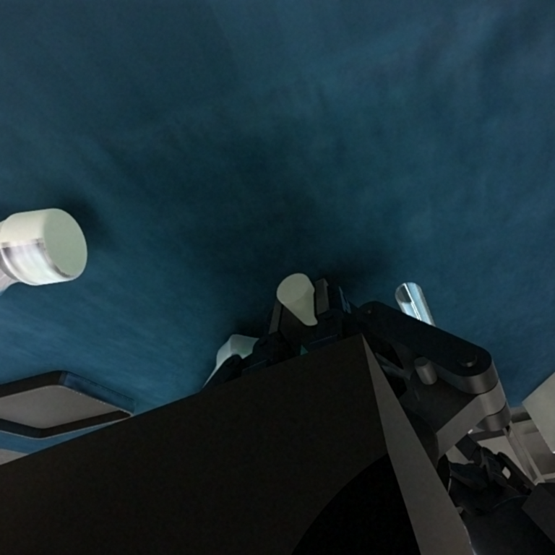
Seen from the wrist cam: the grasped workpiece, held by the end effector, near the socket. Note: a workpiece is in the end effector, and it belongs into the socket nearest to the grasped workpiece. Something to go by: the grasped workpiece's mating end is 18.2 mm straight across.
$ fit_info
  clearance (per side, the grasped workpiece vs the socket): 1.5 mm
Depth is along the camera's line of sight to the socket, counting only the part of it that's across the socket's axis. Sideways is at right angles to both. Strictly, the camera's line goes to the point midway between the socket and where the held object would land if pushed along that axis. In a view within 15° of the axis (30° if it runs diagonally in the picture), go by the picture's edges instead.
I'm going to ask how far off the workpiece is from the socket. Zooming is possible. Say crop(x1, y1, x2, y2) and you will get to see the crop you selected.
crop(260, 260, 370, 370)
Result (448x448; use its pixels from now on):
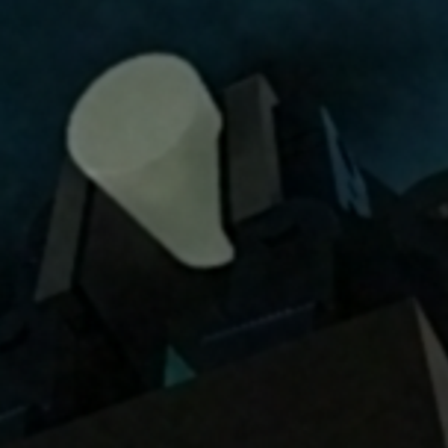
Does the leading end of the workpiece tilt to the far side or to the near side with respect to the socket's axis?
near side
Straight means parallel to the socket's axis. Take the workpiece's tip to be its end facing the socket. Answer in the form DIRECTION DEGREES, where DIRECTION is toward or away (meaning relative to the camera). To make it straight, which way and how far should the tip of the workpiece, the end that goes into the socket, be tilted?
away 3.8
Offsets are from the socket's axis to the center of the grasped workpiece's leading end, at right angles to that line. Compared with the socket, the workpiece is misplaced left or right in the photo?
Left
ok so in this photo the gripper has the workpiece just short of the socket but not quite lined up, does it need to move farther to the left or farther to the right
farther to the right
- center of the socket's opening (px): (268, 268)
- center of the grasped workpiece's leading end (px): (217, 221)
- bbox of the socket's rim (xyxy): [205, 207, 334, 332]
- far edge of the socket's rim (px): (231, 227)
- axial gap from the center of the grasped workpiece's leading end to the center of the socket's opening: 16.9 mm
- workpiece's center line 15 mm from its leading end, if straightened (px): (171, 170)
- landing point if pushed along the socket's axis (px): (264, 271)
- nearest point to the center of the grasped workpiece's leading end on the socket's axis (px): (222, 217)
